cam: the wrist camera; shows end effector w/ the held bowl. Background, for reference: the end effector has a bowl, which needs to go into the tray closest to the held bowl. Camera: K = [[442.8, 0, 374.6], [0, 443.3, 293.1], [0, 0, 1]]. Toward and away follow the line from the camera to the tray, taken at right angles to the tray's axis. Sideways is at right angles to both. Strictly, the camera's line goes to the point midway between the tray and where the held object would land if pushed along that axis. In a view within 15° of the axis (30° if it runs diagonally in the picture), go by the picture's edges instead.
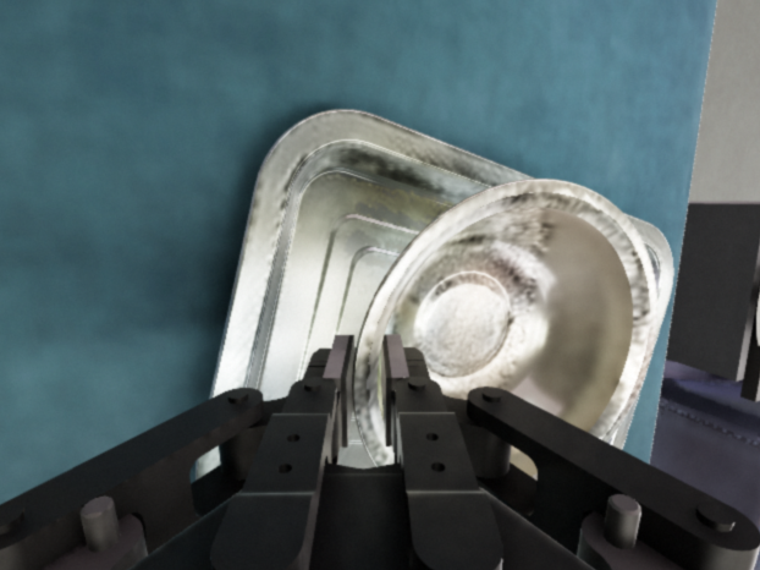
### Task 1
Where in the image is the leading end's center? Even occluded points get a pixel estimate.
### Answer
[463, 325]
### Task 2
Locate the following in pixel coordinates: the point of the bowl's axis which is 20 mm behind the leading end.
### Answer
[488, 340]
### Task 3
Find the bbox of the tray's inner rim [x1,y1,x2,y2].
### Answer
[216, 121, 671, 522]
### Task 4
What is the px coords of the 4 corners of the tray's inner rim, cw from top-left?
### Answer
[304, 121], [671, 253], [593, 504], [216, 522]
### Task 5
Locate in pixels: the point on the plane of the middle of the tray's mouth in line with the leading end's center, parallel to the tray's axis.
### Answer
[457, 322]
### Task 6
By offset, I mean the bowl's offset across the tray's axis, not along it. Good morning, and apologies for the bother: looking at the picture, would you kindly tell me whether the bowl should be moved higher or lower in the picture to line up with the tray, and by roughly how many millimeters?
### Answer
Lower, by 11.2 mm
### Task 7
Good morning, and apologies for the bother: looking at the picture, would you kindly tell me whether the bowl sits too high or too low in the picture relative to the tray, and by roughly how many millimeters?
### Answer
Too high, by 11.2 mm
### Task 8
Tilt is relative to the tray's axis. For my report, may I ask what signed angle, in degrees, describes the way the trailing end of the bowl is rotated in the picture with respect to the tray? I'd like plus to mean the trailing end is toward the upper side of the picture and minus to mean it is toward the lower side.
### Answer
-5°
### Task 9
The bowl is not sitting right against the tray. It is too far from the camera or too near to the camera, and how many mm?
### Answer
Too near to the camera, by 26.5 mm.
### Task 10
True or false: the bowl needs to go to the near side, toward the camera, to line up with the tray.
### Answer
False
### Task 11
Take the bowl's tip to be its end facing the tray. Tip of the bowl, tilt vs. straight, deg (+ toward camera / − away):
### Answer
-2°
